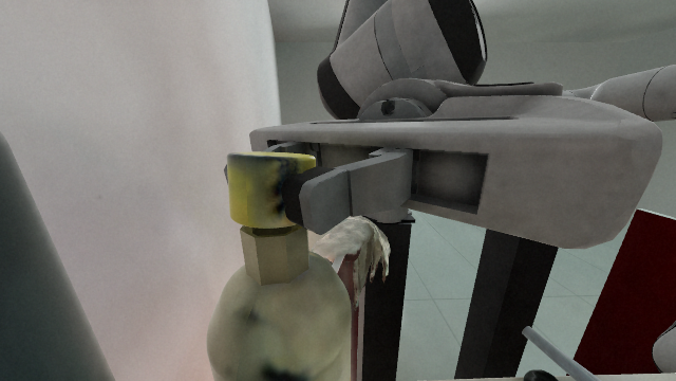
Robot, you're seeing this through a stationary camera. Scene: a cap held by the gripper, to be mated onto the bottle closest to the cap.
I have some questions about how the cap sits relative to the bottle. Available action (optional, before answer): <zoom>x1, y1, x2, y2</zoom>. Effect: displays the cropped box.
<zoom>200, 140, 340, 280</zoom>
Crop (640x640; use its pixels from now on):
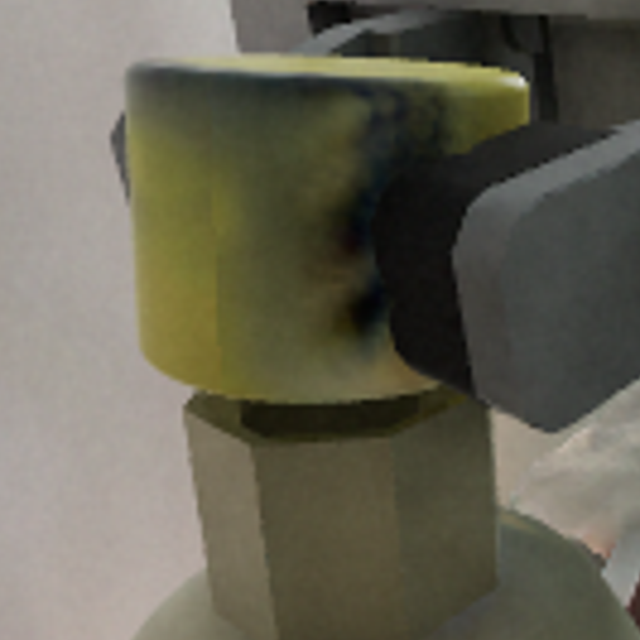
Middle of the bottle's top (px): [347, 373]
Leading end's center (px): [342, 335]
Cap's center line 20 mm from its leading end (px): [339, 122]
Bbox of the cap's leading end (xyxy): [139, 284, 523, 408]
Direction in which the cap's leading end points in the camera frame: [-0.05, 0.97, 0.22]
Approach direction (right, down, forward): [0.01, 0.96, 0.28]

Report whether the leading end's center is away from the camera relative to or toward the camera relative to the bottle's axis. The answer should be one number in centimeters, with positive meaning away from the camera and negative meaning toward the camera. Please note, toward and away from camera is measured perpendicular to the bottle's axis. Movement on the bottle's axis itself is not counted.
0.03

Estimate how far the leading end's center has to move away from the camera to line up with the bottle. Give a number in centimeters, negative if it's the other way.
-0.03

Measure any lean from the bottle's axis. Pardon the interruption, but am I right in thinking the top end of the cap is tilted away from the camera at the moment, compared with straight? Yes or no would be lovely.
Yes

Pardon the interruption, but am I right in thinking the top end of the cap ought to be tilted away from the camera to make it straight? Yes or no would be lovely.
No

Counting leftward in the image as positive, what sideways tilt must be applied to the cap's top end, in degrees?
4°

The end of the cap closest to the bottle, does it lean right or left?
It leans left.
